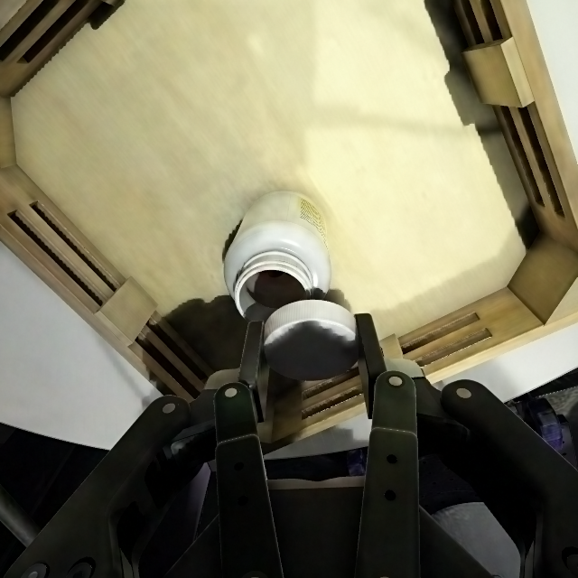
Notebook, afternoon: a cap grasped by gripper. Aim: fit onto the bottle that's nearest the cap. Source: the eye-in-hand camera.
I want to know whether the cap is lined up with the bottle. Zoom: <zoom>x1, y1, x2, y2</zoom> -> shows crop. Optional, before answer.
<zoom>170, 180, 430, 440</zoom>
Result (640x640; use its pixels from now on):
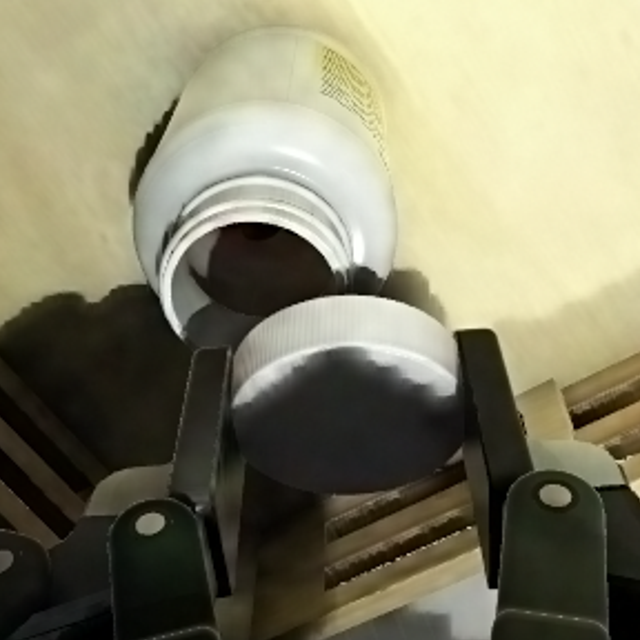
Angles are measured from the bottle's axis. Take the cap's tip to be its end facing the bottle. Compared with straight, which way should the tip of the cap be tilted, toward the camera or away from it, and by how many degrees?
Away from the camera, 14°
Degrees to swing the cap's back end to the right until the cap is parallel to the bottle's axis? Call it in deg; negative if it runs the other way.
-3
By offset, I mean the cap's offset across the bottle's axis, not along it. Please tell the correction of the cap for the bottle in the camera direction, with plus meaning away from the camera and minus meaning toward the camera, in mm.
-5.0 mm
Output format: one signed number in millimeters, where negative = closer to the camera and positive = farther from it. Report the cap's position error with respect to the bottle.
5.0
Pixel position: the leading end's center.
[347, 377]
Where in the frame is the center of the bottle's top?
[254, 298]
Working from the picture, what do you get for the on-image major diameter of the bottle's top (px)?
187 px
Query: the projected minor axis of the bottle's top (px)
160 px
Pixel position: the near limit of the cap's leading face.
[359, 294]
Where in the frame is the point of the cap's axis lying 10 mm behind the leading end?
[349, 423]
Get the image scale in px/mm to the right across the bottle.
5.3
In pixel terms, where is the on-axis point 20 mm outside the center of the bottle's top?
[244, 357]
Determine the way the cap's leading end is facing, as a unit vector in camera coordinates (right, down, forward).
[0.00, -0.68, 0.73]
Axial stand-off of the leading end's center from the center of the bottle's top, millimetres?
16.4 mm
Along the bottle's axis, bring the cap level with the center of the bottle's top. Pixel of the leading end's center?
[346, 327]
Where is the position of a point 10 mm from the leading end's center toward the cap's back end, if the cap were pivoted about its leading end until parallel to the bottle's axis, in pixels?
[347, 412]
